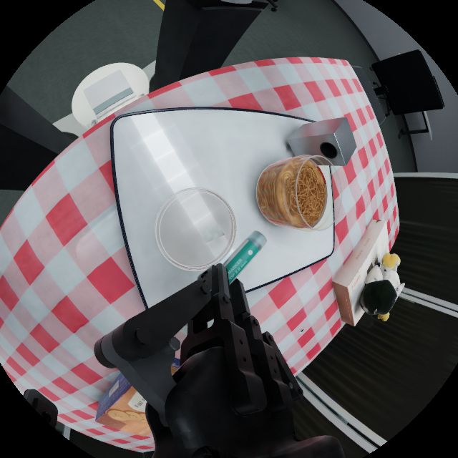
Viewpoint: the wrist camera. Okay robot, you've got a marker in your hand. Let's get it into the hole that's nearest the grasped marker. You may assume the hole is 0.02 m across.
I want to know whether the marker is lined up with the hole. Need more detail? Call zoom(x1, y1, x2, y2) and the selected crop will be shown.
zoom(190, 100, 400, 310)
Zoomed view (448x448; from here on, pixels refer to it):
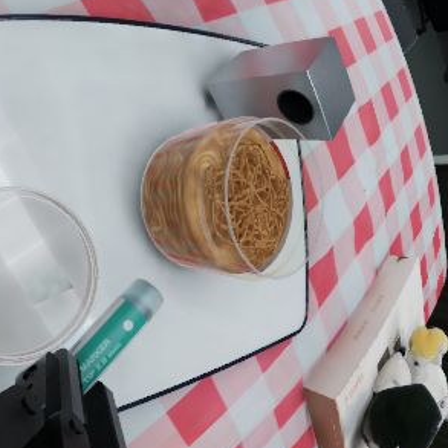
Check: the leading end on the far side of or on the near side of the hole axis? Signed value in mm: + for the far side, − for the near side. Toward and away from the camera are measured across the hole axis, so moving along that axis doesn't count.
7.4
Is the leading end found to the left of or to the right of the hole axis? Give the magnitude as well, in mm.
left, 0.1 mm
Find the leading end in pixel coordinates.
x=151, y=289
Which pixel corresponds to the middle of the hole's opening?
x=295, y=107
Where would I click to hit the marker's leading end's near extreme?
x=154, y=285
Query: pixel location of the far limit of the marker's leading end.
x=147, y=293
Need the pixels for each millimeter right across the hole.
1.9
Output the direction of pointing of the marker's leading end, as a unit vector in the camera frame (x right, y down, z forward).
[0.67, -0.71, 0.22]
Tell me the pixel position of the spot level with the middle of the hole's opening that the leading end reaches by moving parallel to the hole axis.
x=289, y=115
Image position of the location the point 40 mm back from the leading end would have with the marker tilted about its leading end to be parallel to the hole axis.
x=85, y=364
